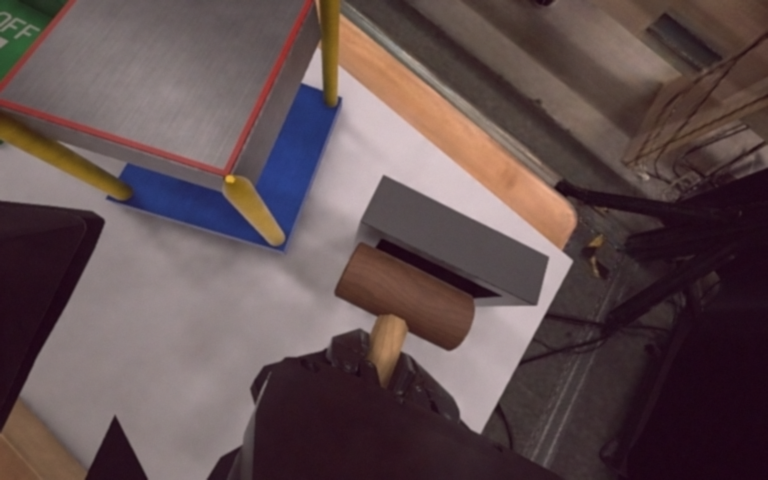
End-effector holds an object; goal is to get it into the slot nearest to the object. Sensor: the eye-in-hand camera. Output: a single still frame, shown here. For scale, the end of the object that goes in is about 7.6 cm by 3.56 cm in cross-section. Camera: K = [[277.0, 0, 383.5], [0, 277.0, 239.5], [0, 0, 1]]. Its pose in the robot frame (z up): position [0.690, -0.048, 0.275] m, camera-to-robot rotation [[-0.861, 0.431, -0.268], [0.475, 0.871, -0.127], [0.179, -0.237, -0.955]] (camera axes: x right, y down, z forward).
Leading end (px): (413, 269)
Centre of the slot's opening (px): (432, 271)
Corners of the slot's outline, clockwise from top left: (381, 237), (504, 296), (471, 298), (372, 251)
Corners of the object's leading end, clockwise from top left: (361, 238), (473, 294), (462, 298), (358, 247)
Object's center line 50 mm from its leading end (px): (382, 347)
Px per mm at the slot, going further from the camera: 0.4
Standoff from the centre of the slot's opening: 5 mm
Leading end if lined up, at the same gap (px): (429, 278)
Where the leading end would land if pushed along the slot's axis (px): (416, 263)
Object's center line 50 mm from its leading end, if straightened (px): (382, 347)
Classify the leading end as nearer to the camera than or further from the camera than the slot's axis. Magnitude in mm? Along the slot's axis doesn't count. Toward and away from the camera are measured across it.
Can't tell exactly from this view: probably between 12 mm nearer and 1 mm nearer. A closer look or another angle would help.
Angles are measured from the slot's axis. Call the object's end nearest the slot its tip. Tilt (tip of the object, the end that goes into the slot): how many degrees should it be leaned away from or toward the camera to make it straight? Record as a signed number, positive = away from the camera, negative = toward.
-10°
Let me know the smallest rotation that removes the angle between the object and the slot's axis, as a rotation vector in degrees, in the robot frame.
[-6, 8, 2]
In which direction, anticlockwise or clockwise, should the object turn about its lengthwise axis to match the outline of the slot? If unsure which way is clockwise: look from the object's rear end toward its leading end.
Clockwise
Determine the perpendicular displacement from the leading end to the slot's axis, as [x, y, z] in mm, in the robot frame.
[-7.4, 9.7, -2.7]
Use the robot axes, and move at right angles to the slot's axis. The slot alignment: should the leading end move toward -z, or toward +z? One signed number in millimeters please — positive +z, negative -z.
-3
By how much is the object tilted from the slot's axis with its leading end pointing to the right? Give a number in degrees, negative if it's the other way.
-1
